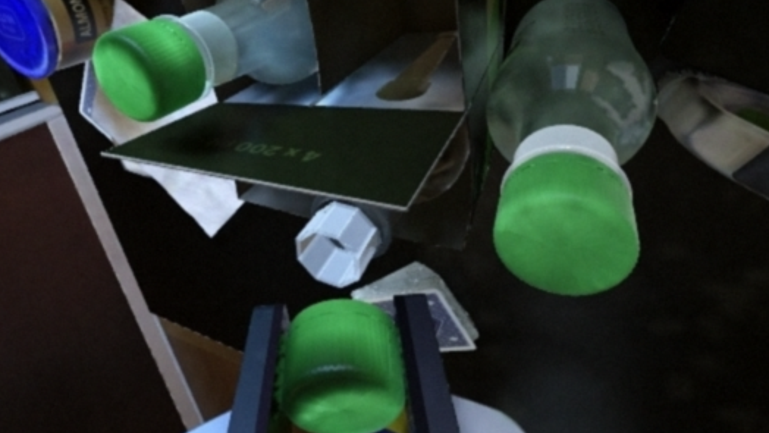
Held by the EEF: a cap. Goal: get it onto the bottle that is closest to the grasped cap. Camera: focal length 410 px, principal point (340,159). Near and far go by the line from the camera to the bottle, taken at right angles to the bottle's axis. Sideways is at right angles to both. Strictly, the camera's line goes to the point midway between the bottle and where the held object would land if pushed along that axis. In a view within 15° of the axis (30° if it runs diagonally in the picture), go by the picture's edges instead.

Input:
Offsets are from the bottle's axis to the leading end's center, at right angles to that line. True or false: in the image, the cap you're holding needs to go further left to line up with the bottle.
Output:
True

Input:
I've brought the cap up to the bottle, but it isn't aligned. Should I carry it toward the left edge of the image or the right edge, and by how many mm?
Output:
The left edge, 13.4 mm

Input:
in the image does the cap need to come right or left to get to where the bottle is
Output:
left

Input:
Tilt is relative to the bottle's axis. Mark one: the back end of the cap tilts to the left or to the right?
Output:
right

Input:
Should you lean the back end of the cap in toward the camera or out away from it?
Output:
away
